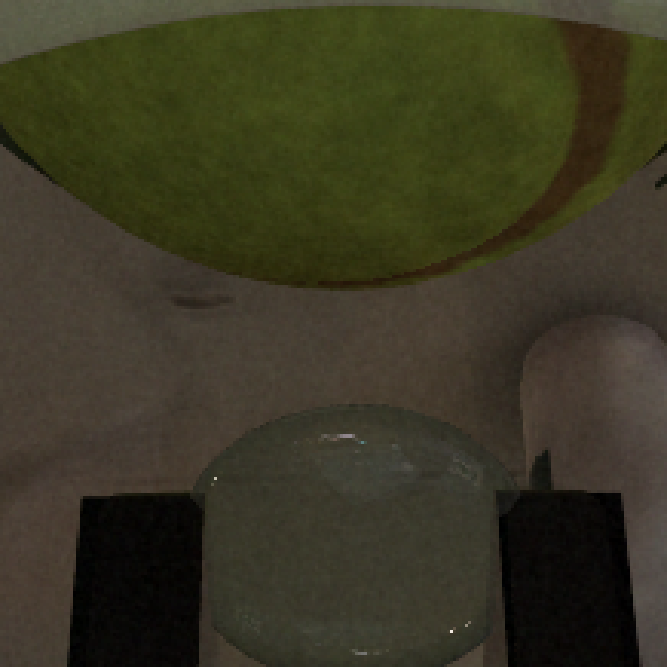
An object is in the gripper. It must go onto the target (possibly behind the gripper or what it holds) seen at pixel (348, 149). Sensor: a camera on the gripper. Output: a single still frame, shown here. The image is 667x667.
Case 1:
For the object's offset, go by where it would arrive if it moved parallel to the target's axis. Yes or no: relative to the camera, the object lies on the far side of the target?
Yes
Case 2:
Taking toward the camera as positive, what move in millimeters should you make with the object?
1.5 mm
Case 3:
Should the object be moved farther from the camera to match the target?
No
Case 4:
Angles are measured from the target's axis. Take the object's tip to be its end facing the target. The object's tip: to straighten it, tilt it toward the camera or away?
Toward, by 6°.
